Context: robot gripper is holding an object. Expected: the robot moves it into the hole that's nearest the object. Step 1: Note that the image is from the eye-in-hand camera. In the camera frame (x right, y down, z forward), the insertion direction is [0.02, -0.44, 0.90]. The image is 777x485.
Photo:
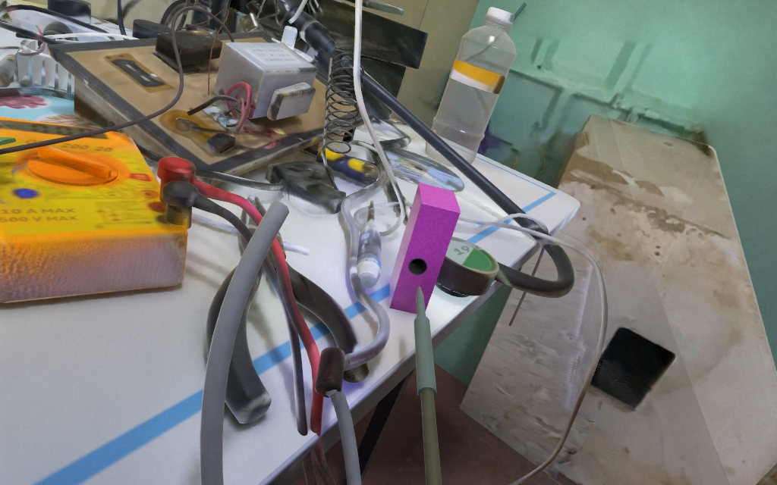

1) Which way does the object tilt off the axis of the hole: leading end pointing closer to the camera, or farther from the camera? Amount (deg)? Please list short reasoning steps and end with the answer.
Leading end at [419, 287]
50 mm back along its center line: [424, 357]
If it were straight, that would be at [424, 351]
The difference has a component of 6.6 px farther from the camera
At about 1.88 px/mm, that's 6.6 / 1.88 = 3.5 mm
Its back end leans asin(3.5 / 50) = 4° that way, so its leading end points closer to the camera
Answer: closer, 4°
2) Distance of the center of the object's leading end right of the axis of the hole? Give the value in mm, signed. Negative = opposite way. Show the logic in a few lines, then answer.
Leading end at [419, 287], hole at [417, 266]
Gap along the axis ≈ 22.2 mm
Pushed straight in, it lands at [417, 266]
Its miss has a component of 0.5 px left
Scale that way ≈ 1.78 px/mm
Offset = 0.5 / 1.78 = 0.3 mm
Answer: -0.3
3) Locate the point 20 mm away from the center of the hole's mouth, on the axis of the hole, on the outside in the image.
[419, 285]
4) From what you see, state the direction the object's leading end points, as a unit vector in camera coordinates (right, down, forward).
[0.02, -0.50, 0.87]
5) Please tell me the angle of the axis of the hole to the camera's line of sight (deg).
29°
